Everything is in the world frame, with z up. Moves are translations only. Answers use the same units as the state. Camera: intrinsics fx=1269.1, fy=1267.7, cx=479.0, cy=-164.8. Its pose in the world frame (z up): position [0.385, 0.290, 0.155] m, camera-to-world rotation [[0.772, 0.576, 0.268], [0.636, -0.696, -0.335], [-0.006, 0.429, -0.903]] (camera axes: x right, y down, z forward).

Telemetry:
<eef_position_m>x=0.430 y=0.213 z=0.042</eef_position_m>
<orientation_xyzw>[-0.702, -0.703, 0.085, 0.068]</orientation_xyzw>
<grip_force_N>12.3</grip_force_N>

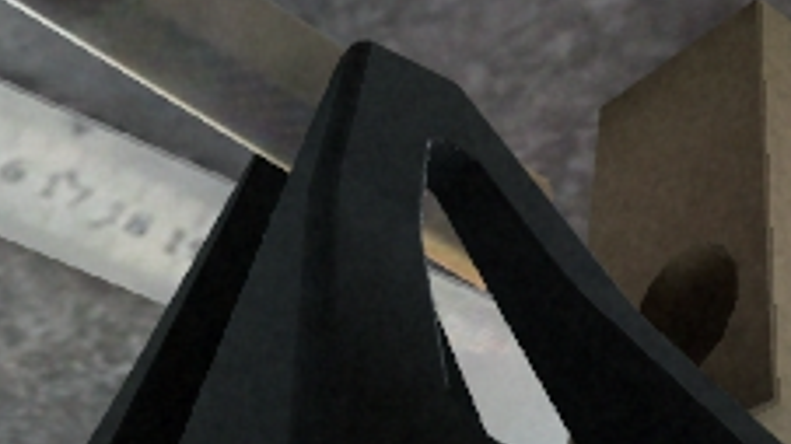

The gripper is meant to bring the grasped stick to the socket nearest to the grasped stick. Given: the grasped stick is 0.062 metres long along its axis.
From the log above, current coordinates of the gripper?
x=0.430 y=0.213 z=0.042
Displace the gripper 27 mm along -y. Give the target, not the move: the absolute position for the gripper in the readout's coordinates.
x=0.430 y=0.186 z=0.042
